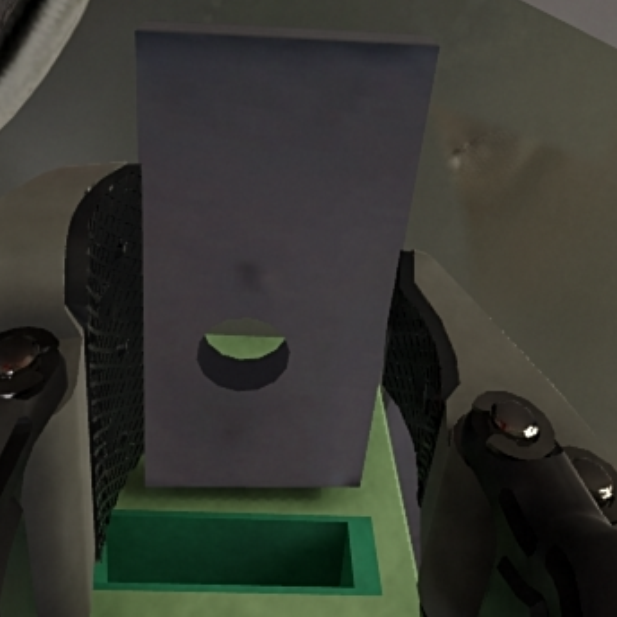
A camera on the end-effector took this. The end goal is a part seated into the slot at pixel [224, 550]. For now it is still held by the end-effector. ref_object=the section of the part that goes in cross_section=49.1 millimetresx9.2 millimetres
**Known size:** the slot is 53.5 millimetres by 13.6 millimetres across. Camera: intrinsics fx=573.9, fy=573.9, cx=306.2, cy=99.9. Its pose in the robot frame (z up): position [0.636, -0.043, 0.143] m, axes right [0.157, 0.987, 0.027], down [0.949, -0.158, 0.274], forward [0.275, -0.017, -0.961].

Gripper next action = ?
Swing the part's back end 4 degrees away from the camera, pivoting on its leading end. Move the part 6 mm left and 14 mm toward the camera. Then guide it straight in.
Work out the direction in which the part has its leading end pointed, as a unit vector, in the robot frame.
[0.97, -0.21, -0.06]
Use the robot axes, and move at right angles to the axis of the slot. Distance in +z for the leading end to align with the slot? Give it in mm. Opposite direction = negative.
15
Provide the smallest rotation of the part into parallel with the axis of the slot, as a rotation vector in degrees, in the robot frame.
[-1, -3, -1]
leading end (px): (254, 467)
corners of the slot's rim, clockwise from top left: (105, 515), (347, 521), (354, 587), (84, 581)
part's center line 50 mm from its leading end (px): (262, 288)
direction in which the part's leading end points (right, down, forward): [-0.06, 0.94, 0.33]
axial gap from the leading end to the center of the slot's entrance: 6 mm
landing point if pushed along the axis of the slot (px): (253, 487)
